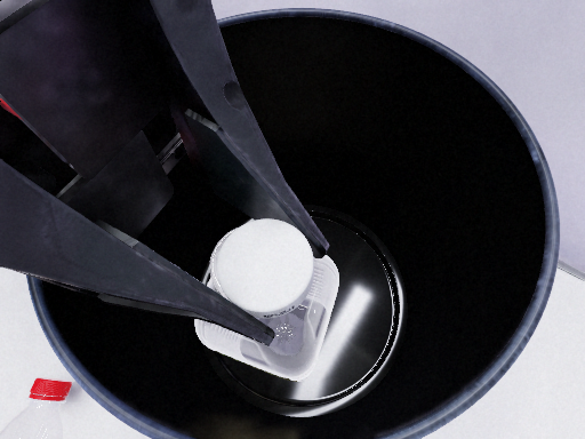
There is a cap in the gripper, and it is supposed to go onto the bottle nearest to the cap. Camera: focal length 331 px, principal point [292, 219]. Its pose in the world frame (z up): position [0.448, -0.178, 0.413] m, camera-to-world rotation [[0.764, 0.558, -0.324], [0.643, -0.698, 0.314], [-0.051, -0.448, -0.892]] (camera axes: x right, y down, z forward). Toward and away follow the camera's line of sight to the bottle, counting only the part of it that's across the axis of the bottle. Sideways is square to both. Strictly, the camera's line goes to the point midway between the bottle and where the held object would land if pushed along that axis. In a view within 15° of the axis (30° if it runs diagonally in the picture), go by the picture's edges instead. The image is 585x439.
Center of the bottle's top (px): [249, 259]
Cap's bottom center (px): [268, 271]
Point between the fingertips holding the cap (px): [300, 289]
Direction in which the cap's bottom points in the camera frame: [0.06, 0.44, 0.89]
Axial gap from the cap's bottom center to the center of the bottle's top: 0.03 cm
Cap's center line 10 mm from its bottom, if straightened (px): [265, 263]
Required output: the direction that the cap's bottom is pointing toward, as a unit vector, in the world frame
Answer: [0.00, 0.01, -1.00]
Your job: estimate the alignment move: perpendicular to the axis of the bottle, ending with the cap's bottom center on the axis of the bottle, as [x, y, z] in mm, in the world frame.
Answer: [-10.0, -1.2, 0.0]
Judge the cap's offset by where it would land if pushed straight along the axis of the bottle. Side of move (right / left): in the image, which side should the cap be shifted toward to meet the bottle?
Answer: Left
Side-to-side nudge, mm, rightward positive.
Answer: -5.3 mm
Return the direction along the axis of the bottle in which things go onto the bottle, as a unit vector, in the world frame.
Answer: [0.00, 0.00, -1.00]
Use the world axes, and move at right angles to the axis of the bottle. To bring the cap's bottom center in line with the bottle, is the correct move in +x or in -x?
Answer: -x
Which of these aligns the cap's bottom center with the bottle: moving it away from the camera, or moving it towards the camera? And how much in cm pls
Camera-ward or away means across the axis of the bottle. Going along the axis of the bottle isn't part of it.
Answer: Away, 0.86 cm
